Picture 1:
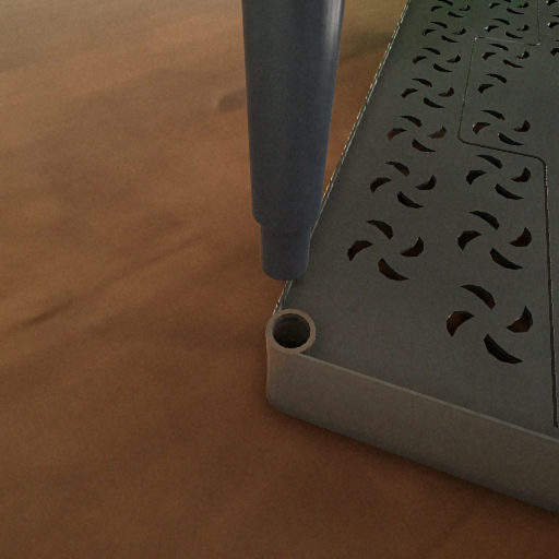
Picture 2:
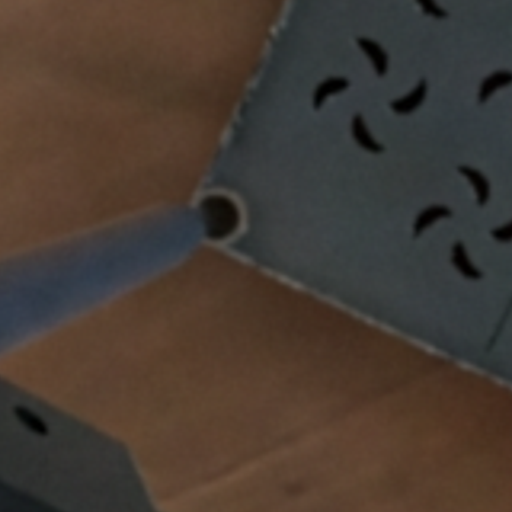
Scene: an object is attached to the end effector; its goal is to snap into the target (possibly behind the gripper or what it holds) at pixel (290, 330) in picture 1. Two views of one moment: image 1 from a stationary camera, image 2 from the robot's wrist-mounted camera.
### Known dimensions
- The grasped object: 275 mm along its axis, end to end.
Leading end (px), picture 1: [284, 263]
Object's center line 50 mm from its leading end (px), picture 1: [291, 59]
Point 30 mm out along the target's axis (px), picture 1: [293, 277]
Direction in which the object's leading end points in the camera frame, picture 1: [-0.01, 0.66, 0.75]
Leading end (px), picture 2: [181, 228]
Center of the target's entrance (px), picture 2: [216, 217]
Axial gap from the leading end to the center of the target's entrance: 32 mm
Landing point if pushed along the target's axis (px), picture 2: [208, 205]
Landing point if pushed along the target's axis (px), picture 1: [283, 321]
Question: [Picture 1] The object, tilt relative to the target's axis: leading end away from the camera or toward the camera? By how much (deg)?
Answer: Toward, 6 degrees
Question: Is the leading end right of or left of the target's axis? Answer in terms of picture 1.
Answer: Left
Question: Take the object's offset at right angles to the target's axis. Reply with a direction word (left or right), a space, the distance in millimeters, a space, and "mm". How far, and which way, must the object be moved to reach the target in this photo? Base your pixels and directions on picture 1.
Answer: right 3 mm
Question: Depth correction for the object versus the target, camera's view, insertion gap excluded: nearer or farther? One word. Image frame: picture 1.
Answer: nearer
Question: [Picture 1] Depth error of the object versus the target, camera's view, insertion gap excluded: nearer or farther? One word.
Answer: farther
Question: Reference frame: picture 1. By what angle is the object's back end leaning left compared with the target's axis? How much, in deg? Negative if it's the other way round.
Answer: -1
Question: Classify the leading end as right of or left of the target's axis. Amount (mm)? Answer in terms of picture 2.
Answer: Left, 2 mm
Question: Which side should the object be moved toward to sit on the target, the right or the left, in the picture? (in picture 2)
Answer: right
